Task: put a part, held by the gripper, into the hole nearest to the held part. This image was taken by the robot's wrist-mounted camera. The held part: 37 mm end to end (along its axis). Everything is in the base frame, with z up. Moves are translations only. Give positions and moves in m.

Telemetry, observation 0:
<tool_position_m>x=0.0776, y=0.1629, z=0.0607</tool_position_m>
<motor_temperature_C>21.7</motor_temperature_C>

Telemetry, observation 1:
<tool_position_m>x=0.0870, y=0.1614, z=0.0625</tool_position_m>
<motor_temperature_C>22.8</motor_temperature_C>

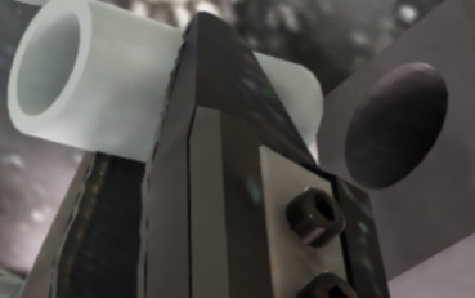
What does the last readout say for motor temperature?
22.8 C
